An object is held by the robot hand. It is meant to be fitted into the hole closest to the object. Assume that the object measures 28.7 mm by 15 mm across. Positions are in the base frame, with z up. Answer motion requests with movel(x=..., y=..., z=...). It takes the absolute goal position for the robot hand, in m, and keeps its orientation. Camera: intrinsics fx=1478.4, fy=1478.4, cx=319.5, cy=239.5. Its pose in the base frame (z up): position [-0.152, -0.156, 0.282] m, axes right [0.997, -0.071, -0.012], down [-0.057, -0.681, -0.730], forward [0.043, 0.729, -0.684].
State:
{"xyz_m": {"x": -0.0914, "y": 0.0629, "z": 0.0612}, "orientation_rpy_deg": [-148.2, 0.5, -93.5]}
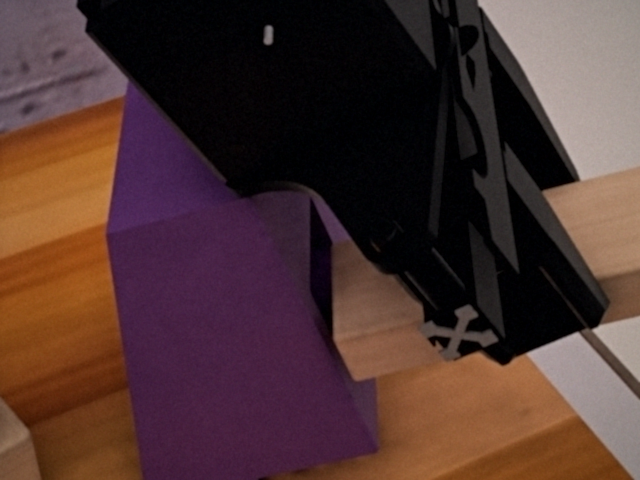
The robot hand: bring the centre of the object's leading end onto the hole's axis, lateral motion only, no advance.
movel(x=-0.0914, y=0.0752, z=0.0639)
